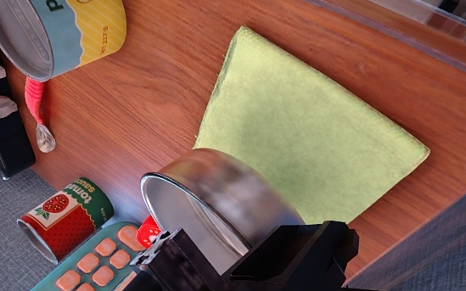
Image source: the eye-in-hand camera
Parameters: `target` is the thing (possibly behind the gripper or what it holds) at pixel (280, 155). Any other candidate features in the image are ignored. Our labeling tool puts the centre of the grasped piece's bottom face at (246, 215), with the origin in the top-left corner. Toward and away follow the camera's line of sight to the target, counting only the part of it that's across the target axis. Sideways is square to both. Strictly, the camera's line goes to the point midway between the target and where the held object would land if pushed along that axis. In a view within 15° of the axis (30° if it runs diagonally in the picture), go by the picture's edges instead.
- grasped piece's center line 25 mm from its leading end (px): (214, 250)
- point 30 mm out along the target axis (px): (255, 186)
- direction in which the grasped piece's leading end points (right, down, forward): [0.66, -0.57, 0.49]
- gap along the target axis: 39.5 mm
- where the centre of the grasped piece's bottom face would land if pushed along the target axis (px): (279, 172)
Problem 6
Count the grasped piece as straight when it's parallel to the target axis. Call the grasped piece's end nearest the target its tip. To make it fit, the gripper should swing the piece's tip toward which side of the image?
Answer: Left
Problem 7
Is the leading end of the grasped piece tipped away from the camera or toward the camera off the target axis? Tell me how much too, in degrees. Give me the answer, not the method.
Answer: toward, 11°
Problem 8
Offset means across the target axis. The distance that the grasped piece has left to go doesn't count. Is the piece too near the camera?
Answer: No
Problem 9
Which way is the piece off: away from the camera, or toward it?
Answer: away
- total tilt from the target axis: 12°
